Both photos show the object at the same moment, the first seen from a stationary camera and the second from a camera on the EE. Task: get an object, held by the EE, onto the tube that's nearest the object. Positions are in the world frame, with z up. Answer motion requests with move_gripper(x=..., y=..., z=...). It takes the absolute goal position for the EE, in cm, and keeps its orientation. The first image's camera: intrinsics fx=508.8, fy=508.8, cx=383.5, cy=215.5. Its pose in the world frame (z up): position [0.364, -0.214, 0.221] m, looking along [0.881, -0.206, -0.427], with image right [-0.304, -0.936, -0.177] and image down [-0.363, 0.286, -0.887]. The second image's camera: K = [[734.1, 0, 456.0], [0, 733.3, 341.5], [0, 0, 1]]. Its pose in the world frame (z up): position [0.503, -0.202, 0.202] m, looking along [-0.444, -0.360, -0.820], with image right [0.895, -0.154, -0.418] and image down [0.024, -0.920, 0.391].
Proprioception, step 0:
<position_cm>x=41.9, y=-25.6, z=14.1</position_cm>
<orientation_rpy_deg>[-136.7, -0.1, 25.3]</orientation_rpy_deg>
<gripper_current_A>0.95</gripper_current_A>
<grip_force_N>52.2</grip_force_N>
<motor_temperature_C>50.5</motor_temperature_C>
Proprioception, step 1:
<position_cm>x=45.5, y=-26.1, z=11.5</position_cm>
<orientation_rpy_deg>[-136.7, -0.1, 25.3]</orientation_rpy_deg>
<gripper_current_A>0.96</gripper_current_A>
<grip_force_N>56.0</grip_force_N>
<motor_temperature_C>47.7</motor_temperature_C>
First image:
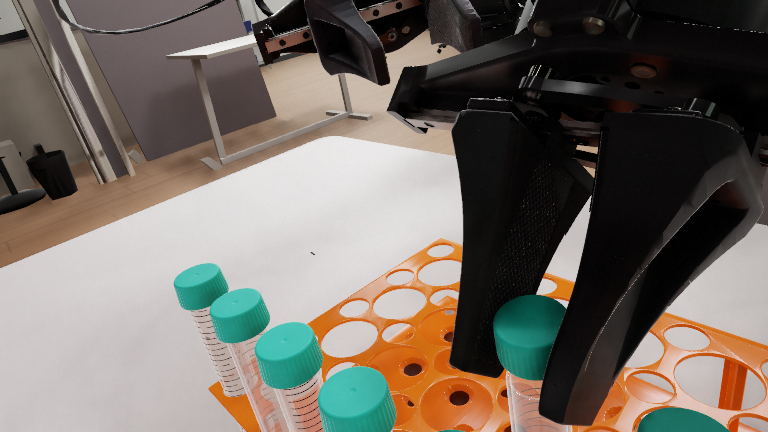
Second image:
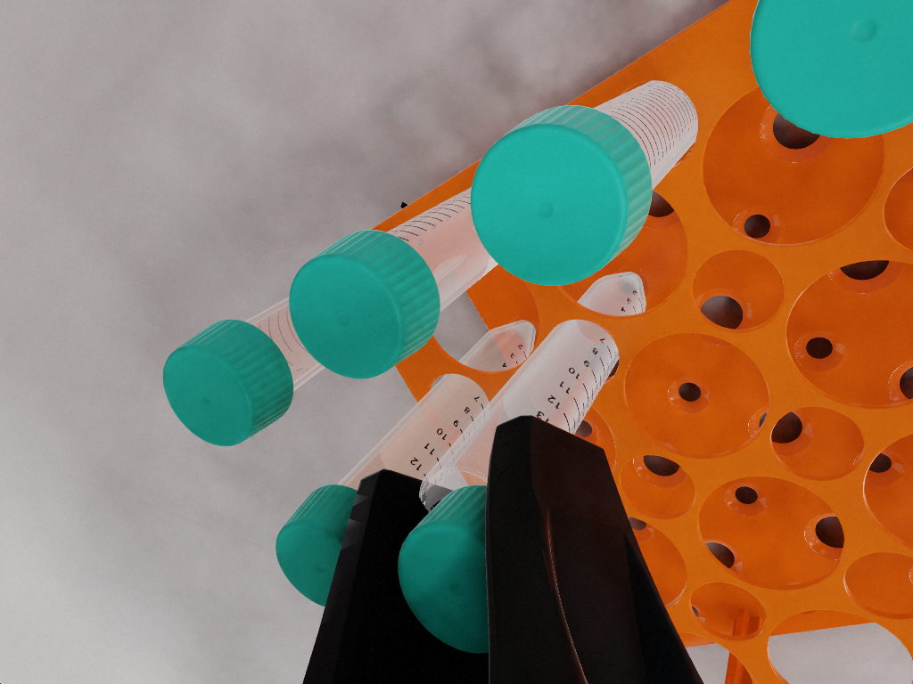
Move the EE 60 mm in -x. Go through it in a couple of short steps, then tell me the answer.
Now at x=45.5, y=-26.1, z=11.5
Move by x=-6.0, y=0.0, z=0.0
x: 45.5 - 6.0 = 39.5
y: -26.1 + 0.0 = -26.1
z: 11.5 + 0.0 = 11.5
=> move_gripper(x=39.5, y=-26.1, z=11.5)
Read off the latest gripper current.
0.96 A
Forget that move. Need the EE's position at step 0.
x=41.9, y=-25.6, z=14.1
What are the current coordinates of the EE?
x=45.5, y=-26.1, z=11.5
